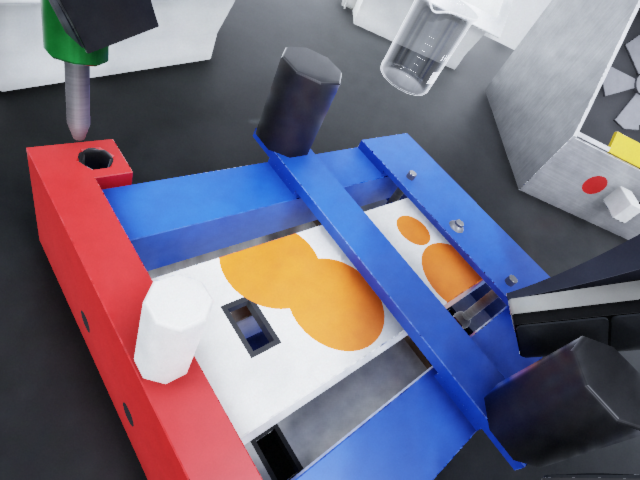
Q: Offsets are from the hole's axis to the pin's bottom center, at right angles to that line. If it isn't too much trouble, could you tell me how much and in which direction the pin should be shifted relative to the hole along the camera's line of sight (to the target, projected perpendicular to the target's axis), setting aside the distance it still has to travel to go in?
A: 5.1 mm toward the camera

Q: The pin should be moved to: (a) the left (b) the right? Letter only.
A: b

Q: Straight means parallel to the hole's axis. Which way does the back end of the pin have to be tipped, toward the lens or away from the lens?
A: Toward the lens

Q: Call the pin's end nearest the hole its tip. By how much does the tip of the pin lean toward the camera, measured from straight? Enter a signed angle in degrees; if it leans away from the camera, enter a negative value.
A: 14°

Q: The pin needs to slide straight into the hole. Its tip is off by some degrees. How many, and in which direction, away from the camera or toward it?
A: 14 degrees, toward the camera.
